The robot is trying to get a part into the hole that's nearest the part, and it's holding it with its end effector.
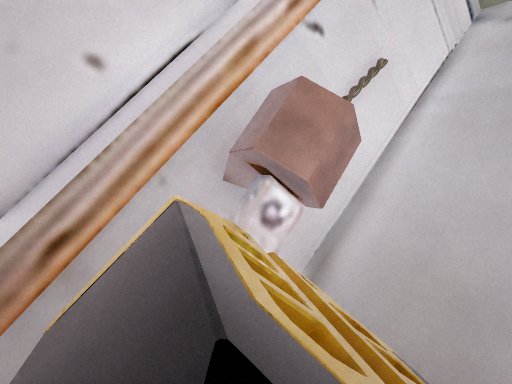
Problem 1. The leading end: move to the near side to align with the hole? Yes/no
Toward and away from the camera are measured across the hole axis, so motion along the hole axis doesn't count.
No
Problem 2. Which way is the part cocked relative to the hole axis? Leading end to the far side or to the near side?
Near side
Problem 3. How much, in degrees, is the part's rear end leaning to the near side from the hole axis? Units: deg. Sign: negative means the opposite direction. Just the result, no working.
-2
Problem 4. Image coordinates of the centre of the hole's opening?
(274, 180)
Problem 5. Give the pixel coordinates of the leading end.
(284, 189)
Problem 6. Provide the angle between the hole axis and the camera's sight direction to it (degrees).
72°
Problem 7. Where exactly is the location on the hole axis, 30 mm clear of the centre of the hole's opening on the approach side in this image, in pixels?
(221, 264)
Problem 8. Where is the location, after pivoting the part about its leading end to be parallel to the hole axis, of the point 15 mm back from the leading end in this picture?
(256, 235)
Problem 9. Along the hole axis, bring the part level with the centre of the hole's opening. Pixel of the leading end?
(291, 177)
